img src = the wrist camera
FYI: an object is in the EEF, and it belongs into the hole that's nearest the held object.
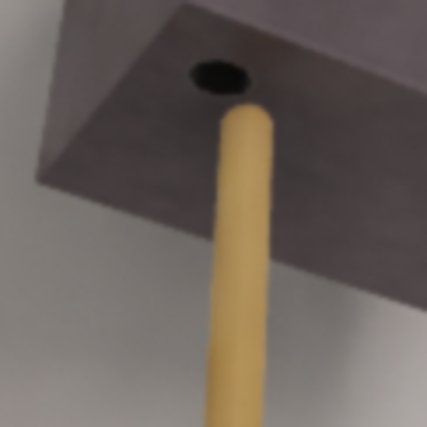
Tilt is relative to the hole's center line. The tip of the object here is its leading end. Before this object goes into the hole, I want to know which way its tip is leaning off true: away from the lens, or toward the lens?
Away from the lens

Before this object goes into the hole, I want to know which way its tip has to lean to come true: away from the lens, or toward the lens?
Toward the lens

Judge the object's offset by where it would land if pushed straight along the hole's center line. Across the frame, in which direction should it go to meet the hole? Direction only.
left

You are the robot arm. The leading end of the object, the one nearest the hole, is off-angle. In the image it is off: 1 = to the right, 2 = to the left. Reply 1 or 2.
2

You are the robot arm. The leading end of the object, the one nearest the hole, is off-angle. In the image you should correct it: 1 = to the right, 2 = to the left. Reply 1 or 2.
1
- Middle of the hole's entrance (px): (220, 78)
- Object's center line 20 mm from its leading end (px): (238, 308)
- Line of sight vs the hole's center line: 61 degrees
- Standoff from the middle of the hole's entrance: 3.0 mm
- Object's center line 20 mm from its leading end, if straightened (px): (215, 316)
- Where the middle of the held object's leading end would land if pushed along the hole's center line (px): (252, 82)
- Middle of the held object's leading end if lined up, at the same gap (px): (215, 108)
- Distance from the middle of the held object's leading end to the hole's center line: 3.0 mm
